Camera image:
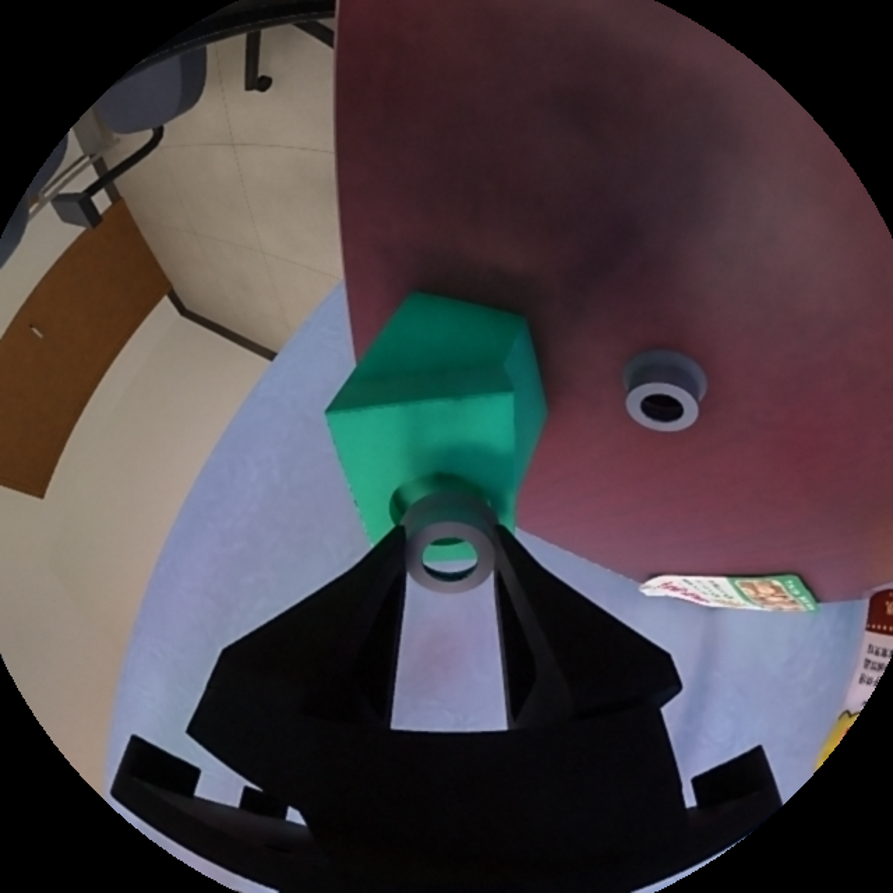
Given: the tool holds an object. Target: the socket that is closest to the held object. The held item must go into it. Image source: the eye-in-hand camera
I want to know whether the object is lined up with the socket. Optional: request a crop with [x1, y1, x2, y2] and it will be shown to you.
[330, 440, 550, 660]
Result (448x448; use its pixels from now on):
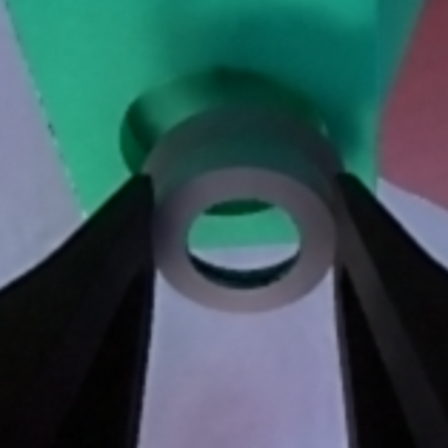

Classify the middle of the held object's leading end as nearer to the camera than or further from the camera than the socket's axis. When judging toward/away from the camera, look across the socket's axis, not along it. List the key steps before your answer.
Leading end at (244, 196), socket at (223, 148)
Gap along the axis ≈ 7.8 mm
Pushed straight in, it lands at (244, 166)
Its miss has a component of 17.2 px further from the camera
Scale that way ≈ 3.72 px/mm
Offset = 17.2 / 3.72 = 4.6 mm
Answer: further

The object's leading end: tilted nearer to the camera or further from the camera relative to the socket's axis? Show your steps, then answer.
Leading end at (244, 196)
10 mm back along its center line: (243, 228)
If it were straight, that would be at (243, 239)
The difference has a component of 9.3 px nearer to the camera
At about 3.6 px/mm, that's 9.3 / 3.6 = 2.6 mm
Its back end leans asin(2.6 / 10) = 15° that way, so its leading end points further from the camera
Answer: further

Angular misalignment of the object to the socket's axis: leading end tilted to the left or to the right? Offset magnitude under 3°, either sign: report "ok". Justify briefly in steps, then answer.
Leading end at (244, 196)
10 mm back along its center line: (243, 228)
If it were straight, that would be at (243, 239)
The difference has a component of 0.4 px to the left
At about 5.87 px/mm, that's 0.4 / 5.87 = 0.1 mm
Its back end leans asin(0.1 / 10) = 1° that way, so its leading end points to the right
Answer: ok

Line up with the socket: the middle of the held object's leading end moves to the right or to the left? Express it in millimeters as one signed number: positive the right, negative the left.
-4.1

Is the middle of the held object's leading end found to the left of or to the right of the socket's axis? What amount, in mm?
right, 4.1 mm

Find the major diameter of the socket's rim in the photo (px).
209 px

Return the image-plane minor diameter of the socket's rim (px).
148 px

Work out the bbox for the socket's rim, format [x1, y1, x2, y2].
[119, 66, 328, 215]

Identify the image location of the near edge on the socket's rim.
(224, 66)

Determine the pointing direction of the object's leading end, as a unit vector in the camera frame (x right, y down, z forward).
[0.02, -0.31, 0.95]

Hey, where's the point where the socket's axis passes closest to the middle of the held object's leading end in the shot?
(221, 179)
